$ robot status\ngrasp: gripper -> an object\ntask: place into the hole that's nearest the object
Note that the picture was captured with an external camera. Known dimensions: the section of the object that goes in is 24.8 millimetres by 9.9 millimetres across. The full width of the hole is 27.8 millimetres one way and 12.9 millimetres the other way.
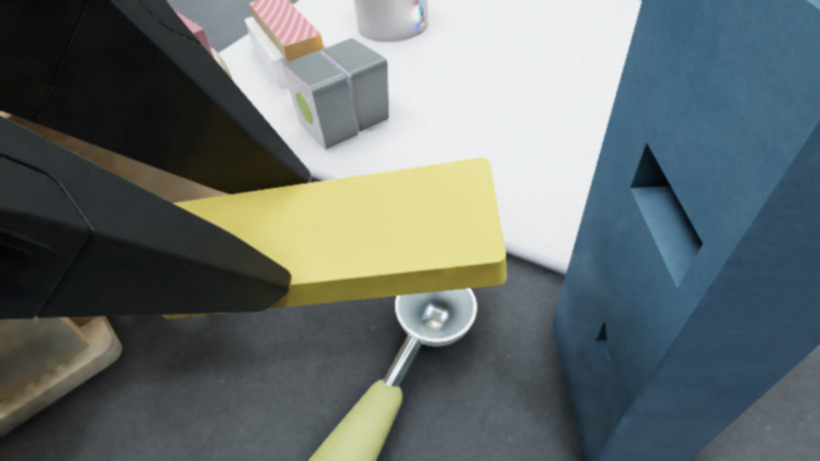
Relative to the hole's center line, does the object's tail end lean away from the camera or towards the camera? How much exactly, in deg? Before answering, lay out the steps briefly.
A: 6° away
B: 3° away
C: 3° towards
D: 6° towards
Leading end at (499, 218)
50 mm back along its center line: (266, 248)
If it were straight, that would be at (255, 232)
The difference has a component of 8.5 px away from the camera
At about 1.69 px/mm, that's 8.5 / 1.69 = 5.0 mm
Its tail end leans asin(5.0 / 50) = 6° that way, so its leading end points towards the camera
Answer: A
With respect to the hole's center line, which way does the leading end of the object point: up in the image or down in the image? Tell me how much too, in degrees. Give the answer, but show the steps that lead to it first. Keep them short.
Leading end at (499, 218)
50 mm back along its center line: (266, 248)
If it were straight, that would be at (255, 232)
The difference has a component of 16.9 px down in the image
At about 4.74 px/mm, that's 16.9 / 4.74 = 3.6 mm
Its tail end leans asin(3.6 / 50) = 4° that way, so its leading end points up in the image
Answer: 4° up
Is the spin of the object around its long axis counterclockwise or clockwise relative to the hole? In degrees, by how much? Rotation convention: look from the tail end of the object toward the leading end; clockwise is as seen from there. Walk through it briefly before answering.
Across its leading end, its midline runs from (492, 171) to (507, 273)
Matched to the hole, that would run from (492, 177) to (507, 267)
So it's rolled about 10° clockwise
Answer: 10° clockwise
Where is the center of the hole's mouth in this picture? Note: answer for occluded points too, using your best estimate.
(661, 211)
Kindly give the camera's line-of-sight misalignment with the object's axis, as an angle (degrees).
88
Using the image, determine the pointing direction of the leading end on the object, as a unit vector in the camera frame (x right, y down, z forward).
[0.98, -0.13, -0.15]
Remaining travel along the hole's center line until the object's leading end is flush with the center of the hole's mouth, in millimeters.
31.8 mm
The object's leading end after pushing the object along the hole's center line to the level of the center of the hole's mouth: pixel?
(661, 209)
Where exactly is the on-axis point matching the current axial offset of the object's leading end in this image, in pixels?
(499, 221)
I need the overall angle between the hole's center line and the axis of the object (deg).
7
